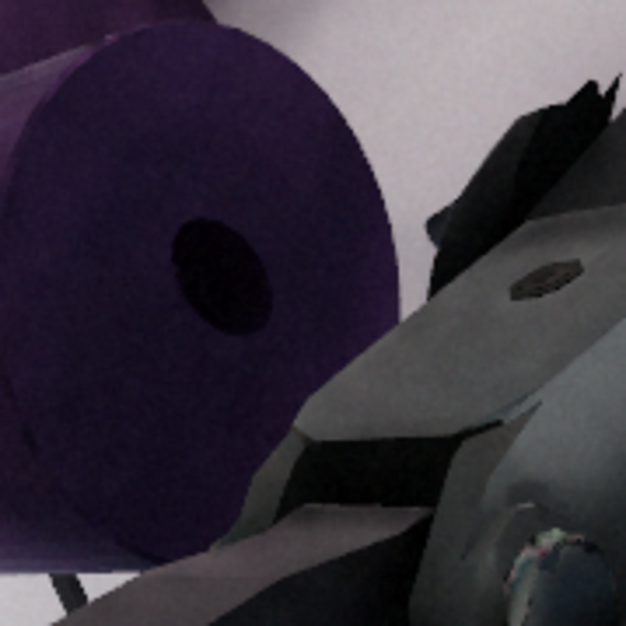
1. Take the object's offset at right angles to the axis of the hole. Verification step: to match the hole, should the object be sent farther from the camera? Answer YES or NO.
NO
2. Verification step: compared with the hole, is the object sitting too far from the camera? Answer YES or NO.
YES
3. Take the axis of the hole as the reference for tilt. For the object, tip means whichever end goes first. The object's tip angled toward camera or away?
away
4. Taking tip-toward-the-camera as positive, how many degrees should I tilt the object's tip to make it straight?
5 degrees
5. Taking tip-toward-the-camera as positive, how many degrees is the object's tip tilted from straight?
-5 degrees
